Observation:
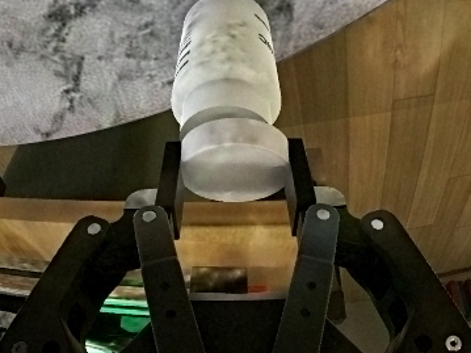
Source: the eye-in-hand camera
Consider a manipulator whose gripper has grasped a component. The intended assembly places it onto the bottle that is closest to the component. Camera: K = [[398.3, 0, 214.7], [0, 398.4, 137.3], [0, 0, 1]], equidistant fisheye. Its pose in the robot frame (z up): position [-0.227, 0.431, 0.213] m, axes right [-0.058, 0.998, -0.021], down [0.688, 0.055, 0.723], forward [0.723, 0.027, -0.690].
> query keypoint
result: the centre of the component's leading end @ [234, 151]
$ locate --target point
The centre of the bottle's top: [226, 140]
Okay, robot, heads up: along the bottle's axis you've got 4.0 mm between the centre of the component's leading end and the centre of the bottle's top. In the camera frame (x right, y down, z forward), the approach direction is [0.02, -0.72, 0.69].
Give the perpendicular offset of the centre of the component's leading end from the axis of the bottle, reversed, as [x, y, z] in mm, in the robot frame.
[-2.1, -3.8, 0.0]

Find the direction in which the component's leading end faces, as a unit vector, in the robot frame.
[-0.13, -0.01, -0.99]

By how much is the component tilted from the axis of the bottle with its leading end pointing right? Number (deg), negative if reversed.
0

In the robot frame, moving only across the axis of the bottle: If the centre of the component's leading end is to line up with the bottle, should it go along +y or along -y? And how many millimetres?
3.8 mm -y

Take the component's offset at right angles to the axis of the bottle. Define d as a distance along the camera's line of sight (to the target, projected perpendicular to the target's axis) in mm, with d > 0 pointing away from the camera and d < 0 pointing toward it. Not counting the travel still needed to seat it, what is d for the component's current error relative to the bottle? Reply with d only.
2.5

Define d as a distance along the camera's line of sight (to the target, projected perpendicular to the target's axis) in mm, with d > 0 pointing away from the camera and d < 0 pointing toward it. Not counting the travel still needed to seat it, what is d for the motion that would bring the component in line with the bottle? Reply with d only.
-2.5

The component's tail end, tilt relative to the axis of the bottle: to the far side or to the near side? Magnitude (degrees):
8 deg to the far side
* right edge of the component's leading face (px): [289, 151]
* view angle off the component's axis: 56 deg
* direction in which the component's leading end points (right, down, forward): [0.02, -0.81, 0.59]
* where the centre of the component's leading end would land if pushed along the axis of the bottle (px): [234, 144]
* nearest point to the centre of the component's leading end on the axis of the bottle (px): [226, 147]
